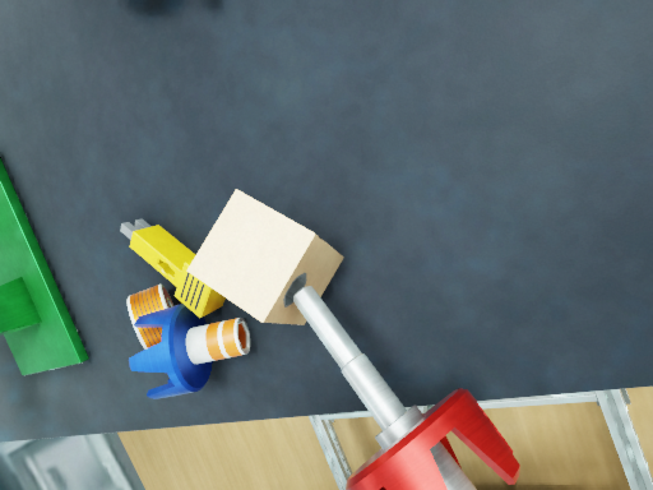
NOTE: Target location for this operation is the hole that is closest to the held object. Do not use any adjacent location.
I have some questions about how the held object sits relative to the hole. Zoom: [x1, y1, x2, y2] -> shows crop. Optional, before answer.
[260, 220, 400, 360]
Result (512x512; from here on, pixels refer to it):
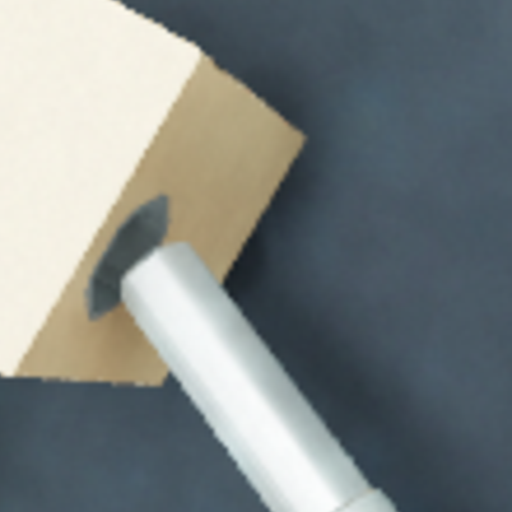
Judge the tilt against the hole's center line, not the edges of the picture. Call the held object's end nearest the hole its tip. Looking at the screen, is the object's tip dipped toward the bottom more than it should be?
No
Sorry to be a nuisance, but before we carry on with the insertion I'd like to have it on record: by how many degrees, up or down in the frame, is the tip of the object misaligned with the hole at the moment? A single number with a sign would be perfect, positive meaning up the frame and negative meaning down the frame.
+20°
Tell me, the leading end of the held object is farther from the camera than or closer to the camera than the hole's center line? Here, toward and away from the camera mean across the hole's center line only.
closer
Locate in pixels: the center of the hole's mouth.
(128, 257)
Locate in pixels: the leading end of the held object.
(151, 265)
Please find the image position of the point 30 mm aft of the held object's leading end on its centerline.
(296, 465)
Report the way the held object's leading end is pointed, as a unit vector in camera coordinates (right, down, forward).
[-0.58, -0.71, 0.40]
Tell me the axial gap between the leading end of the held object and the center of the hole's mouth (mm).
4.4 mm
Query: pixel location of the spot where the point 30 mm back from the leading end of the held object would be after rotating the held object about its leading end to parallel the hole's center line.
(359, 396)
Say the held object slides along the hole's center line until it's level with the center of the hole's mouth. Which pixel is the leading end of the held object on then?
(123, 247)
